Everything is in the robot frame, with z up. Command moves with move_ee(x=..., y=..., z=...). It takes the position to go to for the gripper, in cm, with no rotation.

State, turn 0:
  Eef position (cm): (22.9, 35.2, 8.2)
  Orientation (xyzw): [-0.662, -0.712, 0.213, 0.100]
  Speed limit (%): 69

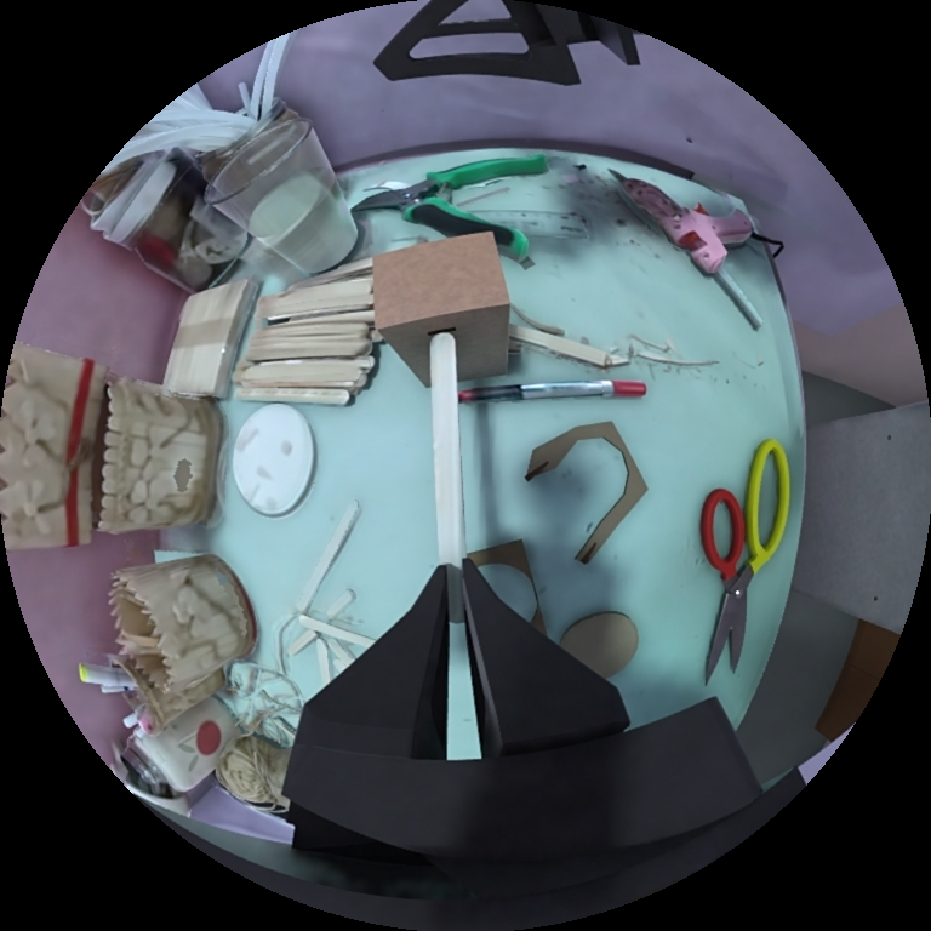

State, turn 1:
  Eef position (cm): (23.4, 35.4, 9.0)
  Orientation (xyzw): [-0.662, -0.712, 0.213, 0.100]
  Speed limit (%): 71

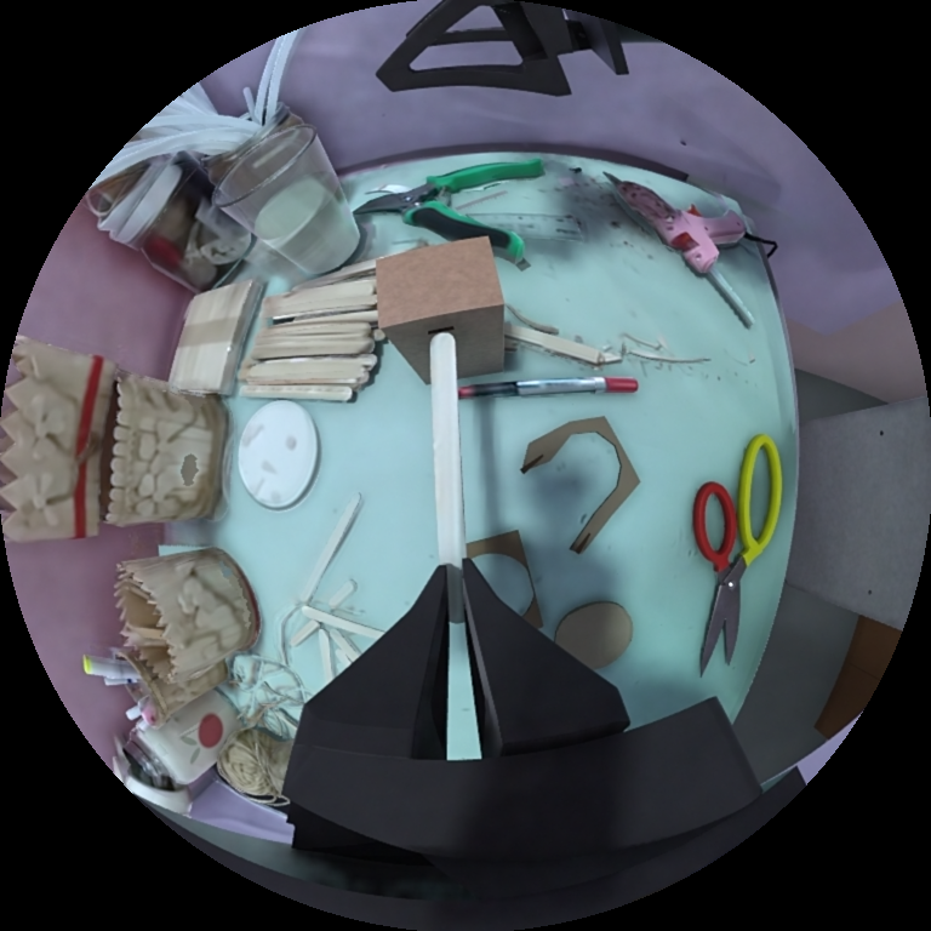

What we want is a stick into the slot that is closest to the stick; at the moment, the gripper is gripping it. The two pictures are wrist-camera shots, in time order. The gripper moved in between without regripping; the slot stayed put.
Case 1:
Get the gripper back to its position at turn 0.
move_ee(x=22.9, y=35.2, z=8.2)
